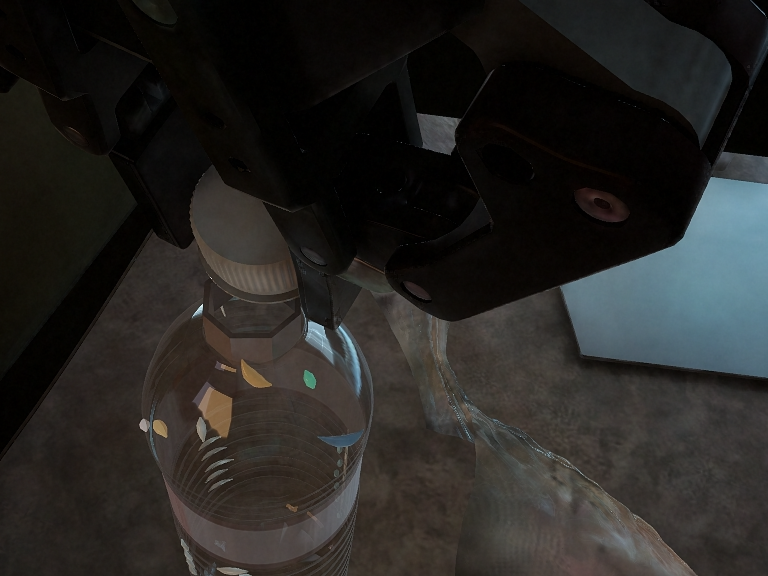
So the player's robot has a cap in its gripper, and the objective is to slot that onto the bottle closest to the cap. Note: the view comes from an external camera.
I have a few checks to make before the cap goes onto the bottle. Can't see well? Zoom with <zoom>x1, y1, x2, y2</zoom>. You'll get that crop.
<zoom>170, 90, 460, 380</zoom>
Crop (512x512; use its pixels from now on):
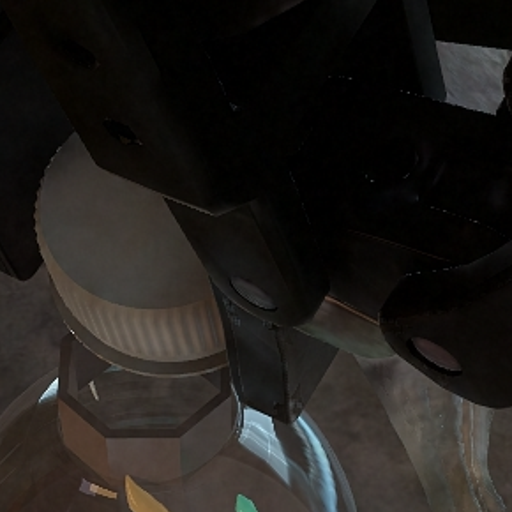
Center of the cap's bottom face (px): (177, 260)
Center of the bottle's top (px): (145, 366)
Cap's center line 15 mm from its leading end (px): (160, 202)
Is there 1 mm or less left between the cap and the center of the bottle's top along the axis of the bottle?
No
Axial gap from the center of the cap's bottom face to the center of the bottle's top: 24 mm
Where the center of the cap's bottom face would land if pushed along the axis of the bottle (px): (181, 377)
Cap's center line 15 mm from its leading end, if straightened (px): (174, 175)
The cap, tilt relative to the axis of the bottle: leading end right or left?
Right
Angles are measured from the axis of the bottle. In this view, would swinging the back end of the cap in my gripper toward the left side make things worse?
Yes
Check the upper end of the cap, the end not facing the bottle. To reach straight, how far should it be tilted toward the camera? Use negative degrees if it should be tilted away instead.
-14°
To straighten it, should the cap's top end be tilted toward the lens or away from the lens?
Away from the lens, 14 degrees.
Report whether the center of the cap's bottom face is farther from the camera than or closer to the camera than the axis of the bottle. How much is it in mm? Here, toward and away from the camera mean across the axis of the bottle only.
Closer, 2 mm
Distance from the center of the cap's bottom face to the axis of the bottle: 5 mm
